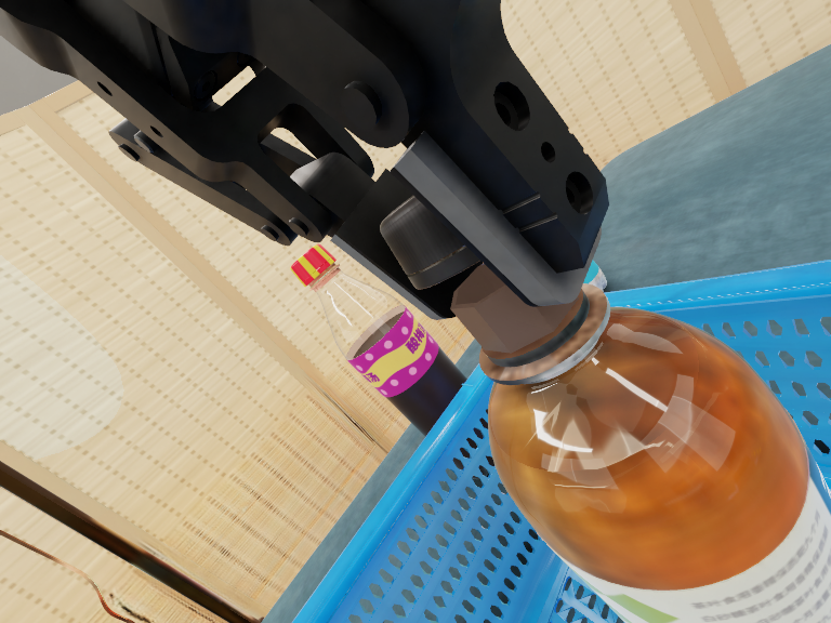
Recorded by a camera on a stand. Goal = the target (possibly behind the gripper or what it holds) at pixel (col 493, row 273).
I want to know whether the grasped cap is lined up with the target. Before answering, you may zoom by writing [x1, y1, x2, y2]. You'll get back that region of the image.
[380, 180, 610, 410]
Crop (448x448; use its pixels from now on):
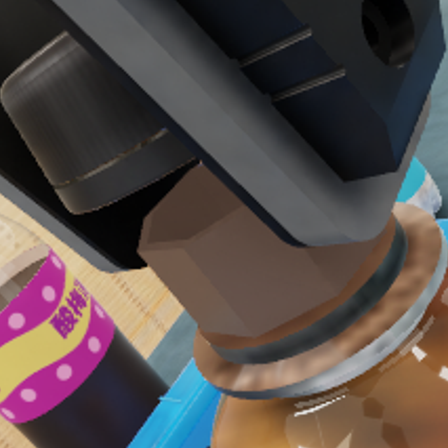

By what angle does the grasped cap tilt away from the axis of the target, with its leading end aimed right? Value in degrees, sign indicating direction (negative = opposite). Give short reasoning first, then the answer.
Leading end at [178, 141]
10 mm back along its center line: [133, 65]
If it were straight, that would be at [125, 72]
The difference has a component of 9.9 px right
At about 9.24 px/mm, that's 9.9 / 9.24 = 1.1 mm
Its tail end leans asin(1.1 / 10) = 6° that way, so its leading end points left
Answer: -6

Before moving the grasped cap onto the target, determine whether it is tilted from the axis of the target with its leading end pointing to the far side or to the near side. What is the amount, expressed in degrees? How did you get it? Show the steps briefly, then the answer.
If it were straight, the grasped cap would be seen about 77° from end-on
It's seen about 82° from end-on
Its tail end leans 82 - 77 = 5° to the far side, so its leading end points to the near side
Answer: Near side, 5°

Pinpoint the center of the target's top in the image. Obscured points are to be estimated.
[220, 181]

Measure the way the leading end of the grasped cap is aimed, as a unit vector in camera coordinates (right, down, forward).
[0.55, 0.81, 0.20]

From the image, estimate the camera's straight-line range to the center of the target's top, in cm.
7.6 cm

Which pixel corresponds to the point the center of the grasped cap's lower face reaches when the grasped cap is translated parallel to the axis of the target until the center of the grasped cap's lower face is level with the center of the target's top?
[210, 182]
